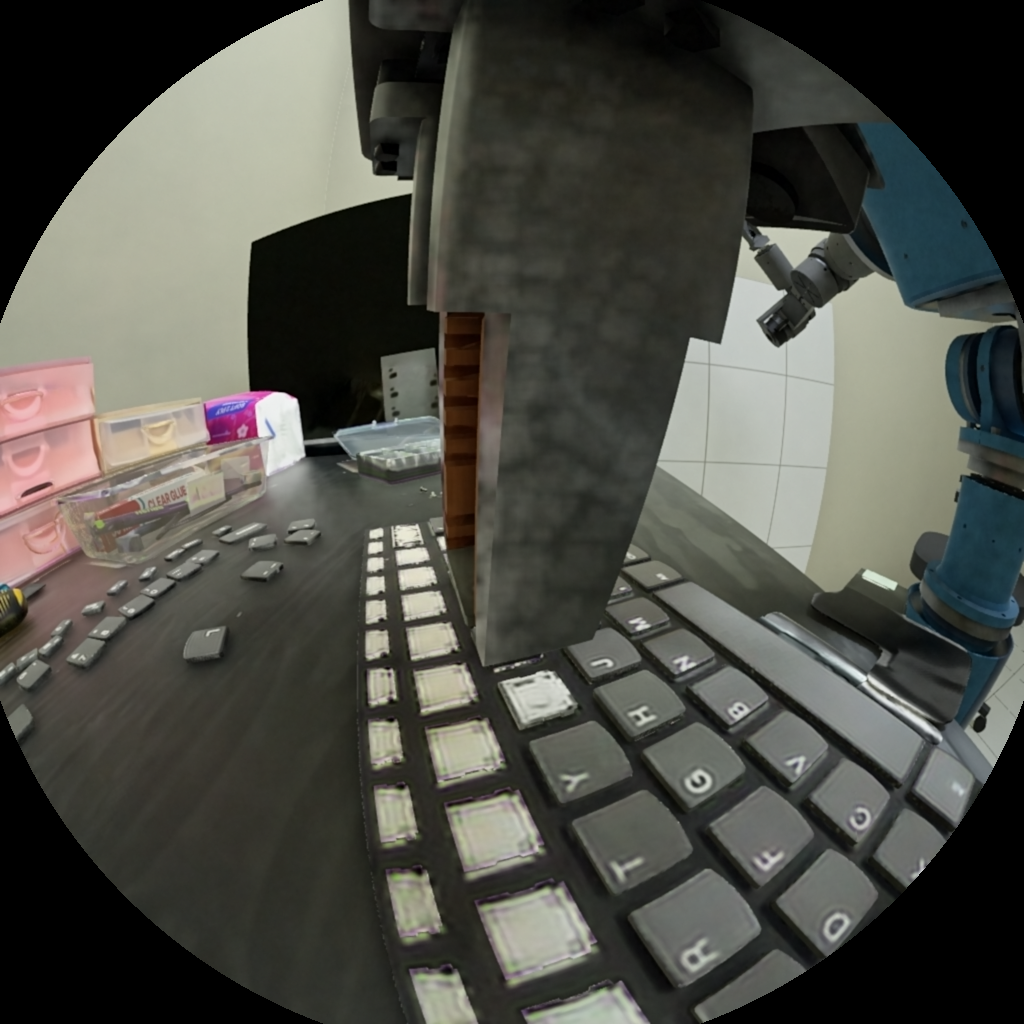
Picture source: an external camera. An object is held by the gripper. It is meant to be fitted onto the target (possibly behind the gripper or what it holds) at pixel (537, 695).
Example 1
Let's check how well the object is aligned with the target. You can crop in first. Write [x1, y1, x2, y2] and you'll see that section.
[330, 490, 660, 820]
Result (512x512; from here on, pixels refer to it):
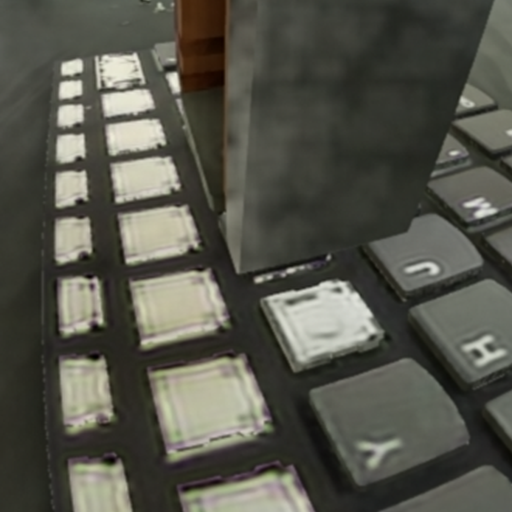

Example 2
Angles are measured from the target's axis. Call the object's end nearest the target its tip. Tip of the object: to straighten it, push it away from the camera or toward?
Toward

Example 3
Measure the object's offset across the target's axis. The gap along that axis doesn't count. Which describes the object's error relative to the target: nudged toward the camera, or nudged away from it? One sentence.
It's nudged toward the camera.

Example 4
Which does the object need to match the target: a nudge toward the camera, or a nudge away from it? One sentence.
It needs a nudge away from the camera.

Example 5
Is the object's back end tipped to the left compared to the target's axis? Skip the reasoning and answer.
No

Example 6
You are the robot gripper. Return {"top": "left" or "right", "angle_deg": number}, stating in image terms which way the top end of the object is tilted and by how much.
{"top": "right", "angle_deg": 4}

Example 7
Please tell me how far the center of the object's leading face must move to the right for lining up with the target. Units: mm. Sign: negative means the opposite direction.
5.5
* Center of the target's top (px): (321,318)
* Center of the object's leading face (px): (271,139)
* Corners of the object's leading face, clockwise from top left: (179,103), (316,82), (374,178), (211,213)
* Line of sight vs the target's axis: 44°
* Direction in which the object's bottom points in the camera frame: [-0.05, 0.84, 0.54]

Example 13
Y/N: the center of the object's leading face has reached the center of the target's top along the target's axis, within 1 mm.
No
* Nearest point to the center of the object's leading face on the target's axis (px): (324,105)
